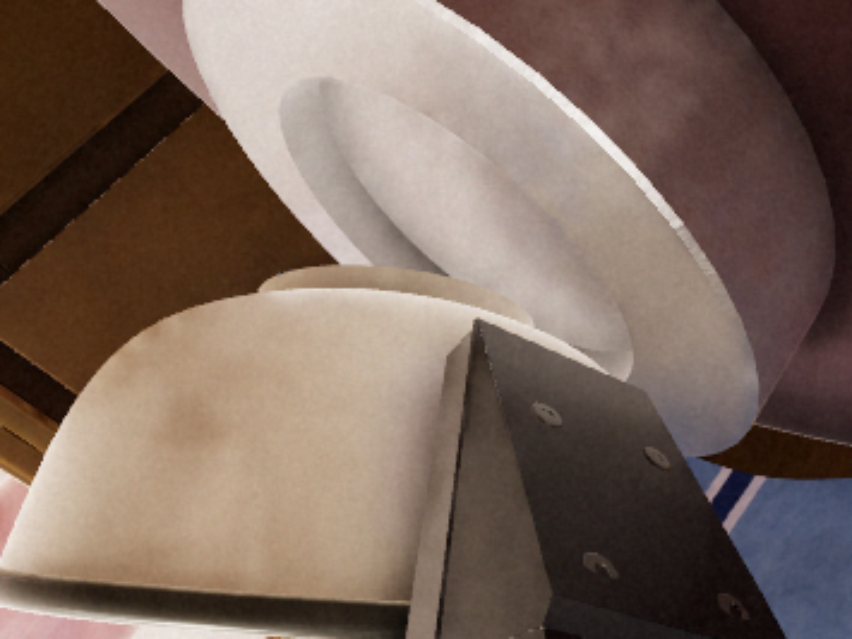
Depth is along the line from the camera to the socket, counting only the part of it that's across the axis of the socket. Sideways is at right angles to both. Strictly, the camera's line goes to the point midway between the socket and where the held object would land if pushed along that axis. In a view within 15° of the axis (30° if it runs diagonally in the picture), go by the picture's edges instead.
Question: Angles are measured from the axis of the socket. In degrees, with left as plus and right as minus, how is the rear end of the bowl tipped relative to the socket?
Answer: -31°
